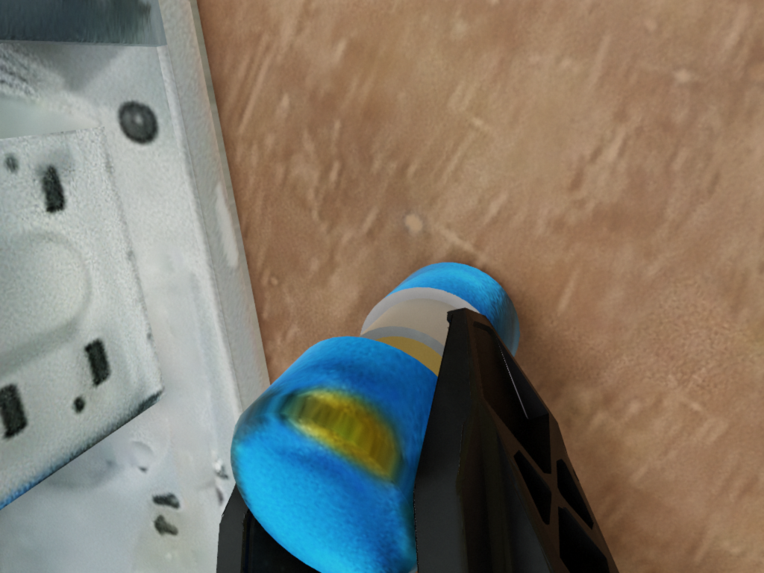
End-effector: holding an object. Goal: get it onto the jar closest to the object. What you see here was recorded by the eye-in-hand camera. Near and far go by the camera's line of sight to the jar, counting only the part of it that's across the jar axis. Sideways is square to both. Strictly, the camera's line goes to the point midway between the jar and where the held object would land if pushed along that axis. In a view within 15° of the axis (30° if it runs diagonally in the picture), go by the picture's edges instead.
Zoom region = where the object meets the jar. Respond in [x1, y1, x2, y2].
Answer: [160, 160, 540, 540]
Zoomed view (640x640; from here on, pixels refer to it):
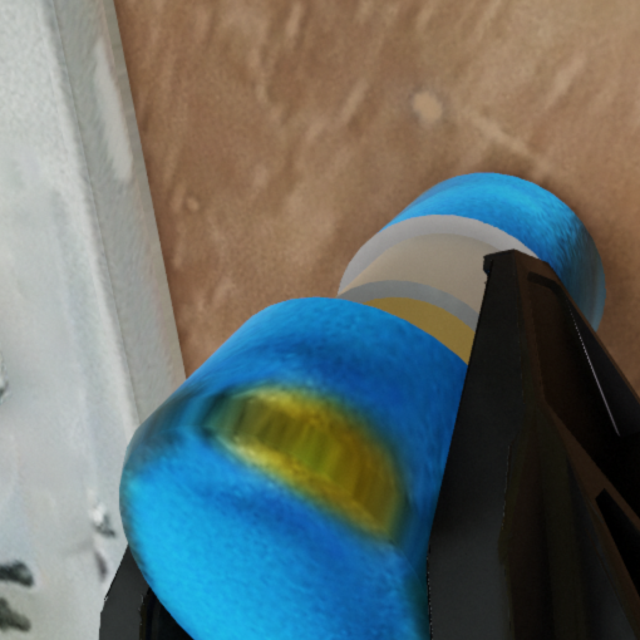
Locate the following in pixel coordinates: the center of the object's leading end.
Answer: (371,442)
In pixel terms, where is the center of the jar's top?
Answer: (407,392)
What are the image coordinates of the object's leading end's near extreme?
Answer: (449,340)
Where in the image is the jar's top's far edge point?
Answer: (348,470)
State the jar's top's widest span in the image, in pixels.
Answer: 242
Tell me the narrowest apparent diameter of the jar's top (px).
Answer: 202
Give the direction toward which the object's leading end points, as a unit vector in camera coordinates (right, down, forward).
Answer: [0.46, -0.46, 0.76]
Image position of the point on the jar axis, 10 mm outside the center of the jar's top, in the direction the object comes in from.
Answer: (376,432)
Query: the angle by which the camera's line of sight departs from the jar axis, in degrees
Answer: 32
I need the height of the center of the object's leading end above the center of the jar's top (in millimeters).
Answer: 20.2
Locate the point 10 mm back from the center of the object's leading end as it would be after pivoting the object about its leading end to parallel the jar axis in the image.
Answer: (331,494)
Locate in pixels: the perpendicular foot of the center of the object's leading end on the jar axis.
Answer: (340,480)
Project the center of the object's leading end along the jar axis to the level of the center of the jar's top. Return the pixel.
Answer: (436,357)
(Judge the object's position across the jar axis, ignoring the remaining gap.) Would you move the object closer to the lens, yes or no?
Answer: No
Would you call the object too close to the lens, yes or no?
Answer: Yes
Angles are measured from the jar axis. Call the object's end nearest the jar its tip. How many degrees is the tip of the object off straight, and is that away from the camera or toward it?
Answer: 14°, toward the camera
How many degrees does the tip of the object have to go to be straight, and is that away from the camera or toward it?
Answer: 14°, away from the camera
